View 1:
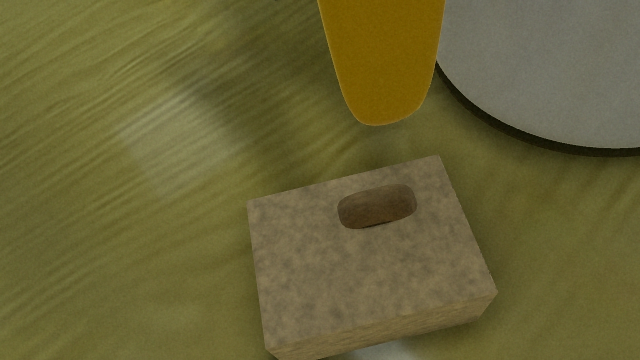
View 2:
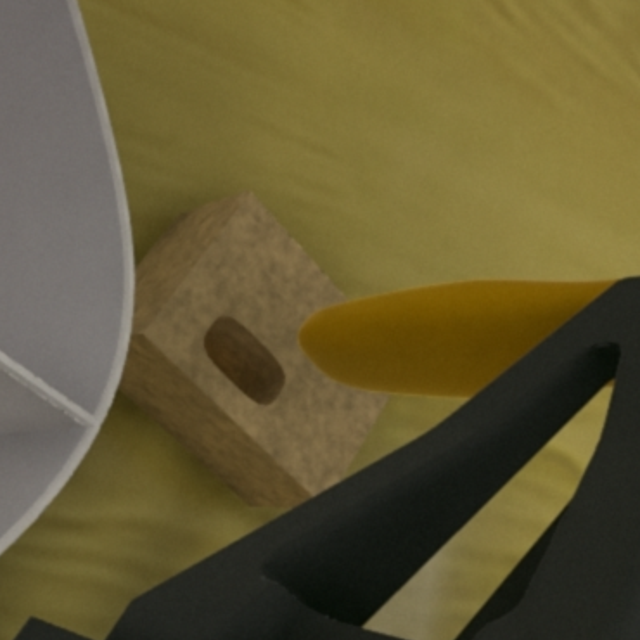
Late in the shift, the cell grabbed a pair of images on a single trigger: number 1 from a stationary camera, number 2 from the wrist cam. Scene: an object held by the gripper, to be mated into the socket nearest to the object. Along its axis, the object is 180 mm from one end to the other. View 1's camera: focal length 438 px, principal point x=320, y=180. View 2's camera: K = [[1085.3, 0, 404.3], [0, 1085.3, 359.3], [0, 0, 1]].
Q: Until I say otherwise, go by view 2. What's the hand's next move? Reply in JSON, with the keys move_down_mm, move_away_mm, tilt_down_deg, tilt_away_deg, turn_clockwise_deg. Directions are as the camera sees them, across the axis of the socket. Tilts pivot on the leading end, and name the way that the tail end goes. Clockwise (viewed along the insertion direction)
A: {"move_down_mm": 0.0, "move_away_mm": 6.5, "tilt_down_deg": -3, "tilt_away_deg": 1, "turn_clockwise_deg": 0}
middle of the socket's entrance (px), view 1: x=376, y=206
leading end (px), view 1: x=387, y=117
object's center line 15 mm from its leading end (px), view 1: x=385, y=67
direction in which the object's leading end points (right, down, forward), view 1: [0.16, 0.54, 0.83]
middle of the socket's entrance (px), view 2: x=245, y=361
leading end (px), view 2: x=314, y=351
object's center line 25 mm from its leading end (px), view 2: x=402, y=345
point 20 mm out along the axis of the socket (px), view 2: x=301, y=353
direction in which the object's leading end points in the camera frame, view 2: [-0.67, 0.03, 0.74]
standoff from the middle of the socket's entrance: 32.7 mm
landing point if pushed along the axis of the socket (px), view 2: x=220, y=364
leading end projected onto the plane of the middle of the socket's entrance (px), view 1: x=386, y=188
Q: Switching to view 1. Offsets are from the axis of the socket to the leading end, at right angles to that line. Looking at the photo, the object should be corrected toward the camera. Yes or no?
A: Yes
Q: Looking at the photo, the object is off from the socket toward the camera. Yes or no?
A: No
